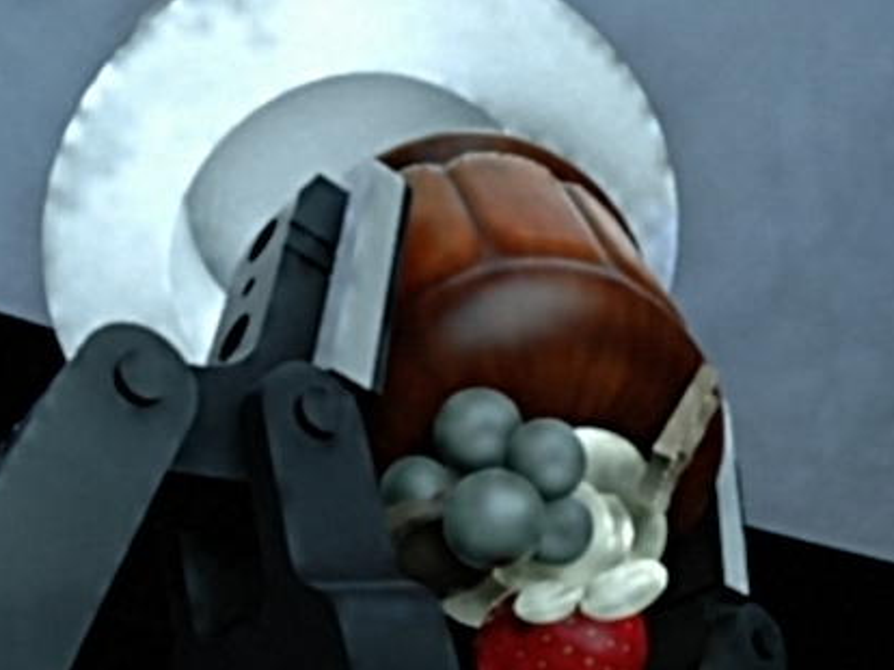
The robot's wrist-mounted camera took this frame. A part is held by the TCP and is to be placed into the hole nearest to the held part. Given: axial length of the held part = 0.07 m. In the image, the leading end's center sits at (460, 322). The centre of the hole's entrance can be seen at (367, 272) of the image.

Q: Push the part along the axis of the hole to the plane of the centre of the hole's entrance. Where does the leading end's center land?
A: (452, 301)
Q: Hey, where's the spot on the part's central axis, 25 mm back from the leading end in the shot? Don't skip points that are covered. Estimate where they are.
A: (499, 395)
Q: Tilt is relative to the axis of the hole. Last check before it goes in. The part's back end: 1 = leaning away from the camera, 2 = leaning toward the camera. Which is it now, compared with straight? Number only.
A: 2
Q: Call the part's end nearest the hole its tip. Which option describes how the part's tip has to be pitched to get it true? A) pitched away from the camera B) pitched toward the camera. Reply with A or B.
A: B
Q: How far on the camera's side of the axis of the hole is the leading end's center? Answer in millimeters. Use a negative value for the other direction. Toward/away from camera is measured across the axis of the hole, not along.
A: -9.6
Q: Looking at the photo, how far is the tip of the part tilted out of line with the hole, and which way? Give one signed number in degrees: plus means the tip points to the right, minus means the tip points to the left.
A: -4°
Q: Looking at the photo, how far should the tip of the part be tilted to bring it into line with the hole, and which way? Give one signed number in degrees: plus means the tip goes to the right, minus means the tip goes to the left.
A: 4°
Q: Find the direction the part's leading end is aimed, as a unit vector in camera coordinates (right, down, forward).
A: [-0.22, -0.41, 0.89]
